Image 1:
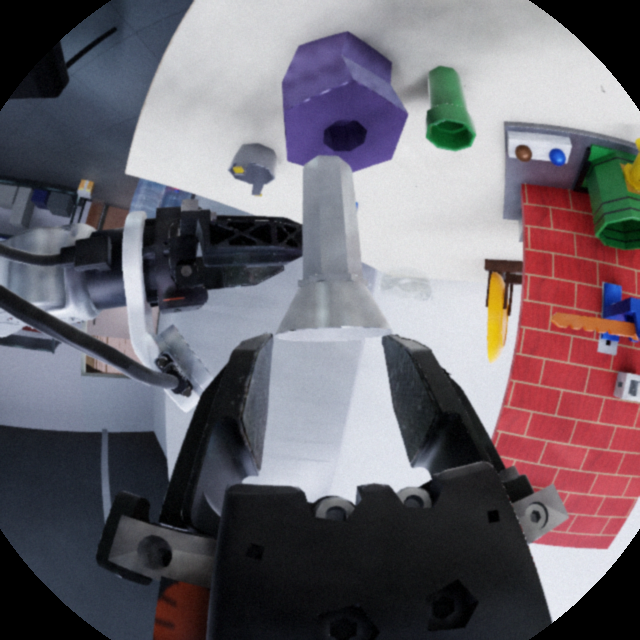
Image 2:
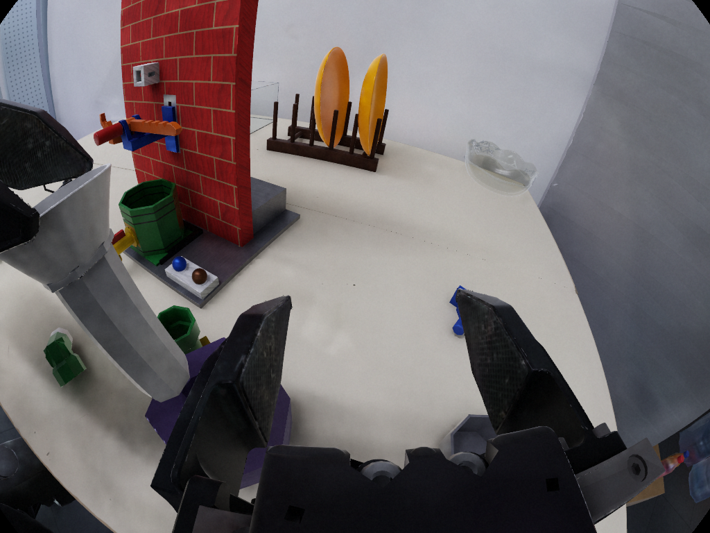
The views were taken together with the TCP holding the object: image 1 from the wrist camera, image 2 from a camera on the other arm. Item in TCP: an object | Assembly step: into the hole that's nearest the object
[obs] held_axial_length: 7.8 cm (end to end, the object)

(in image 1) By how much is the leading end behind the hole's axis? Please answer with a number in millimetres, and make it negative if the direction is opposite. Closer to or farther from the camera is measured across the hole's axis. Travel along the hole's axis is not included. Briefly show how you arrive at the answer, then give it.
Image 1: leading end at [326, 169], hole at [345, 136]
Image 2: leading end at [168, 378], hole at [201, 391]
Let g be the gap along the axis, d the offset away from image 1's camera, and s the offset to the right in image 1
s ≈ -13.0 mm
In image 1 it looks 13.9 mm out along the axis: 0.65 g + 0.76 d + 0.05 s = 13.9
In image 2 it looks 12.6 mm out along the axis: 0.74 g - 0.14 d + 0.66 s = 12.6
Solving: g = 27.8 mm, d = -4.6 mm
=> -4.6

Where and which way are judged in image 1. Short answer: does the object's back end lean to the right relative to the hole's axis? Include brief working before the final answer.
Leading end at [326, 169]
50 mm back along its center line: [331, 264]
If it were straight, that would be at [342, 263]
The difference has a component of 11.2 px to the left
At about 2.53 px/mm, that's 11.2 / 2.53 = 4.4 mm
Its back end leans asin(4.4 / 50) = 5° that way, so its leading end points to the right
=> no

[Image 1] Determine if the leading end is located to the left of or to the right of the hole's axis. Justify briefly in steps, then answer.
Leading end at [326, 169], hole at [345, 136]
Gap along the axis ≈ 27.8 mm
Pushed straight in, it lands at [319, 135]
Its miss has a component of 24.1 px to the left
Scale that way ≈ 1.86 px/mm
Offset = 24.1 / 1.86 = 13.0 mm
=> left
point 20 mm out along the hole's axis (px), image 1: [351, 160]
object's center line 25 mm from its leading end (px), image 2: [132, 338]
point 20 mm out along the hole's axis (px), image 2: [179, 366]
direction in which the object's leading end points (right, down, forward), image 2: [0.10, 0.78, 0.61]
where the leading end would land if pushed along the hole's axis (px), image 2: [202, 414]

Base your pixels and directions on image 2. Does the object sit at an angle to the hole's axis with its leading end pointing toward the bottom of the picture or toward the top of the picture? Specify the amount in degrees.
1 deg up
